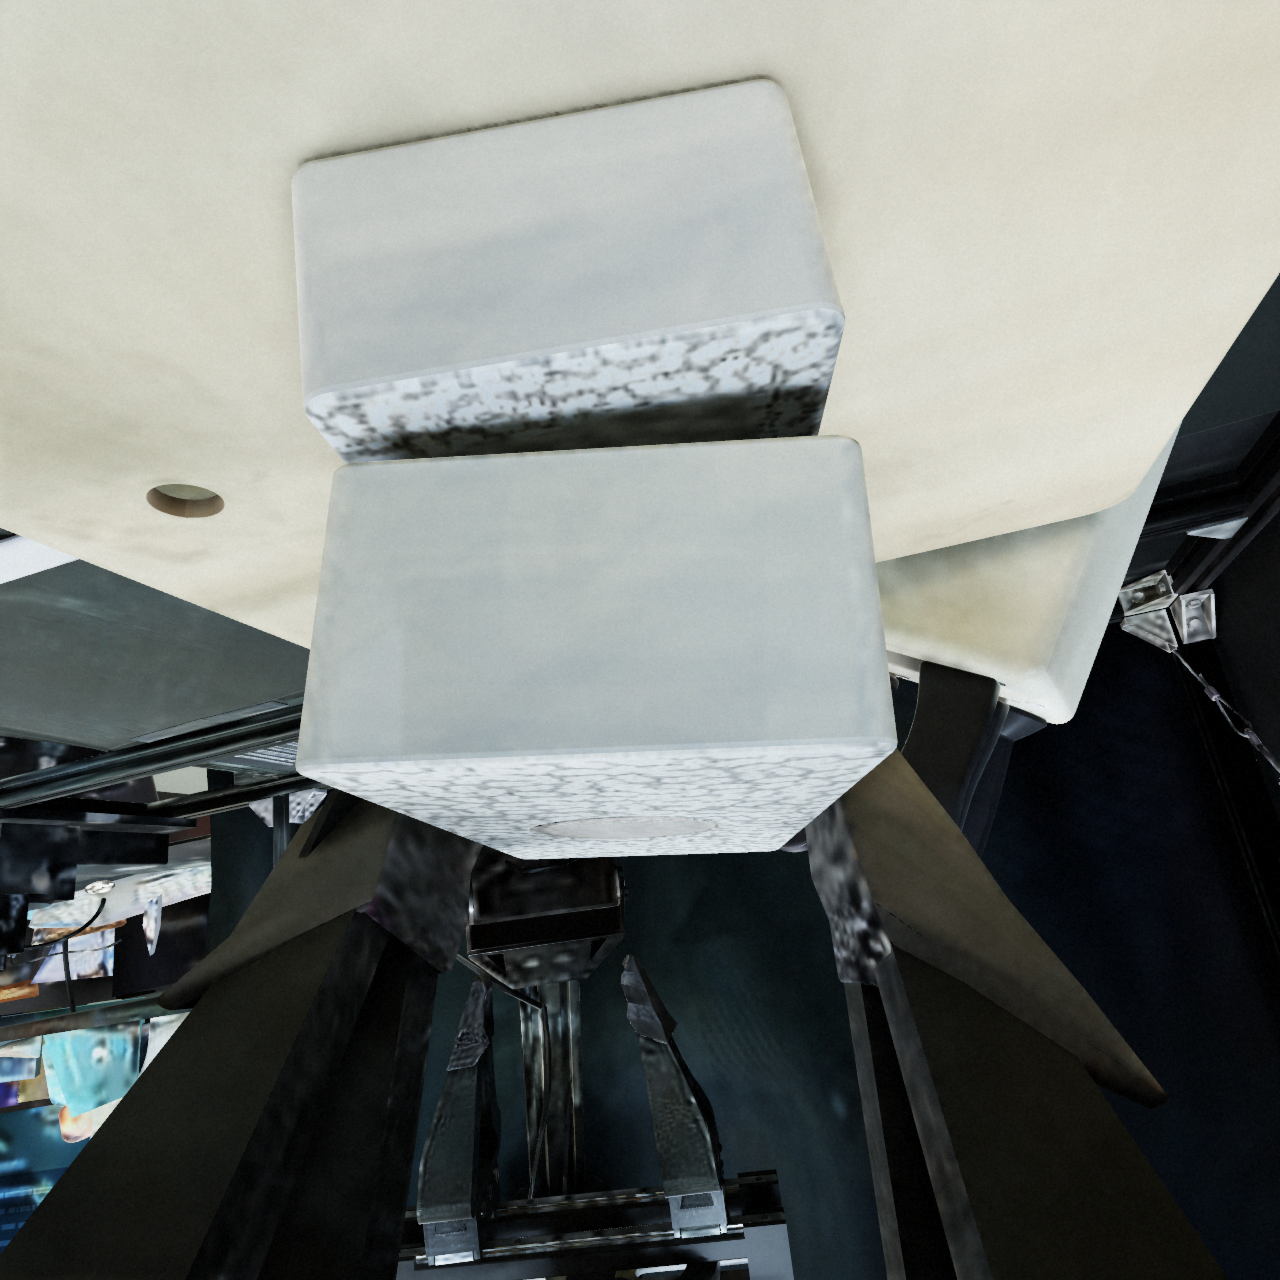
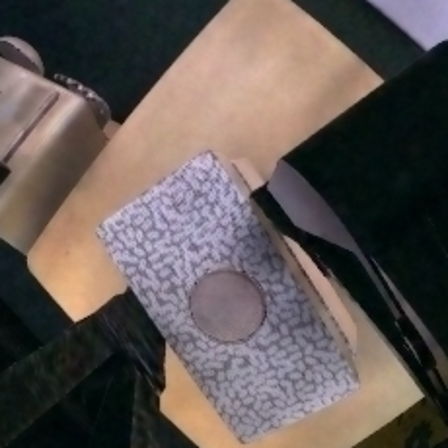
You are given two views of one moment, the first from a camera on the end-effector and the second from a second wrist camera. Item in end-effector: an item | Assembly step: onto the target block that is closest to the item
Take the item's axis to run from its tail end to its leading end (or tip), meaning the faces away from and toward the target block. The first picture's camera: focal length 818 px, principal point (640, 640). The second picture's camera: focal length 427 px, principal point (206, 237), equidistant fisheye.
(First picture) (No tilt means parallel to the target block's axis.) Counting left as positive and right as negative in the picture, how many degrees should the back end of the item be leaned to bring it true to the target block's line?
-6°

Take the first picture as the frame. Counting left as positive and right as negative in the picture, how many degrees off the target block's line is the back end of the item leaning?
6°

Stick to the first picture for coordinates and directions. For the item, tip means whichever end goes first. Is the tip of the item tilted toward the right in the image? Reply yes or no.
yes

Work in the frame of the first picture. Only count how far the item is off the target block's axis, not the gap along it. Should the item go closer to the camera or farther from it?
Closer
